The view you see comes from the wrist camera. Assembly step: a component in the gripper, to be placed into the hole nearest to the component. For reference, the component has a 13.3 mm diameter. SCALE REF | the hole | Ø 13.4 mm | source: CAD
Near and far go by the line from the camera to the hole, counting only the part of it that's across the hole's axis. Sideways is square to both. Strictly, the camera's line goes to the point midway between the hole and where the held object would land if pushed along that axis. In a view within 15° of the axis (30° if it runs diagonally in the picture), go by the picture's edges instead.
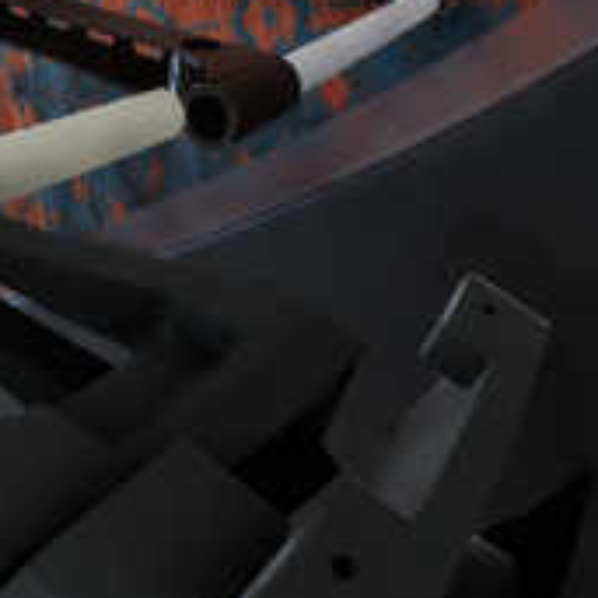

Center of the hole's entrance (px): (208, 118)
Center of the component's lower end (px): (163, 113)
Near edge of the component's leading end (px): (182, 104)
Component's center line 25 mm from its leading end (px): (99, 136)
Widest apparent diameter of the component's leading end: 51 px
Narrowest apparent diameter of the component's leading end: 39 px
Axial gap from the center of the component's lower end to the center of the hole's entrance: 14 mm
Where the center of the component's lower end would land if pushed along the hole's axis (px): (195, 99)
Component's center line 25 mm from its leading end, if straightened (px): (96, 141)
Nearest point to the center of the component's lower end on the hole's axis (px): (176, 133)

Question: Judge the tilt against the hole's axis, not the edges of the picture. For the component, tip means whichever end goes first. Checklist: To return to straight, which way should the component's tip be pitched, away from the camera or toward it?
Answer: The tip should be pitched 3° toward the camera.

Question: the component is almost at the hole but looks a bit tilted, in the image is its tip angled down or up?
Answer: its tip is angled down.

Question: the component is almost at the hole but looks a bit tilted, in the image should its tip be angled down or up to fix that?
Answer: its tip should be angled up.
